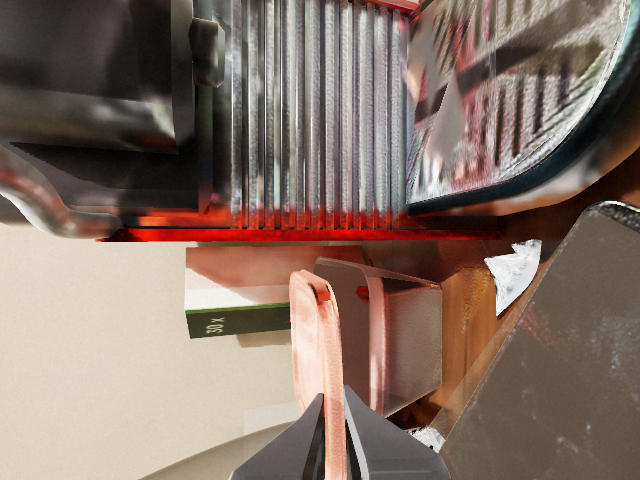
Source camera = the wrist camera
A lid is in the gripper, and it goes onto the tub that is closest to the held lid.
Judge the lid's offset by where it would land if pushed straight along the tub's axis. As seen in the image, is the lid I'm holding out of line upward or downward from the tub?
downward

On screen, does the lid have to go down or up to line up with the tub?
Up

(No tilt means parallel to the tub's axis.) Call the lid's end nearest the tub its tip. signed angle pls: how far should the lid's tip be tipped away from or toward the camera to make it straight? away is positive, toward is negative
+7°

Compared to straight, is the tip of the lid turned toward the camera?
Yes

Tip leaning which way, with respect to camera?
Toward the camera.

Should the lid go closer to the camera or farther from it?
Farther

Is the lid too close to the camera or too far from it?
Too close

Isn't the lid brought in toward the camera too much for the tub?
Yes
